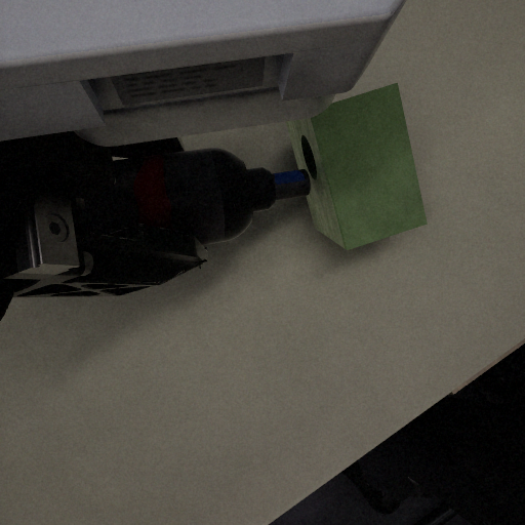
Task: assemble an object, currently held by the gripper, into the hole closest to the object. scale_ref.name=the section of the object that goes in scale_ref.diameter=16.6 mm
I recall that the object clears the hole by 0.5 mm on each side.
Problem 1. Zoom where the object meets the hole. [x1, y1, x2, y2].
[140, 100, 370, 330]
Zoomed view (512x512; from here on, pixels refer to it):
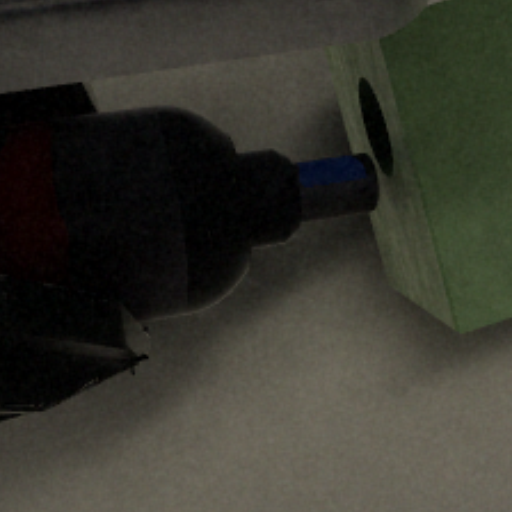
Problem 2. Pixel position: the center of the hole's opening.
(375, 127)
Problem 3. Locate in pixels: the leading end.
(369, 182)
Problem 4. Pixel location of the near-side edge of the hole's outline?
(385, 123)
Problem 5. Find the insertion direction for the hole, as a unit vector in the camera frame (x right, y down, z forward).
[0.95, -0.31, 0.04]
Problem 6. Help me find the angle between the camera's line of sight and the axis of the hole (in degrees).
78
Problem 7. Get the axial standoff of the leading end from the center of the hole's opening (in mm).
3
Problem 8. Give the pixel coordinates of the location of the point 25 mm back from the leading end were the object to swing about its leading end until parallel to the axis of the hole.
(234, 225)
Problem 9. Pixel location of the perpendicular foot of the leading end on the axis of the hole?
(358, 133)
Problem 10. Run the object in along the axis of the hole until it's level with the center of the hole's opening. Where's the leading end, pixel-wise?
(386, 176)
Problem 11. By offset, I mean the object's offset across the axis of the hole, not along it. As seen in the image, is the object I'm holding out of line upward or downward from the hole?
downward
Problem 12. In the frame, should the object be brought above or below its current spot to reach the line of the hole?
Above
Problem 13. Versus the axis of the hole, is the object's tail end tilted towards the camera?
yes
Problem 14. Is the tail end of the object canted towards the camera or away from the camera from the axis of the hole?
towards
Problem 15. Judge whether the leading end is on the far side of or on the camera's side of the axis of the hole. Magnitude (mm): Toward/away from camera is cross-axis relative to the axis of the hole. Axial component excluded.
3 mm to the far side
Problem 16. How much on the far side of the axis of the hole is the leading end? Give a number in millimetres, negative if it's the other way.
3
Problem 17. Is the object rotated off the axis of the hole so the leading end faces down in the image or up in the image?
down
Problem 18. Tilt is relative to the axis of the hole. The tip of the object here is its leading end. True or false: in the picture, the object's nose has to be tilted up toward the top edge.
True
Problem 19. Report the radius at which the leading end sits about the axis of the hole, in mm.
9
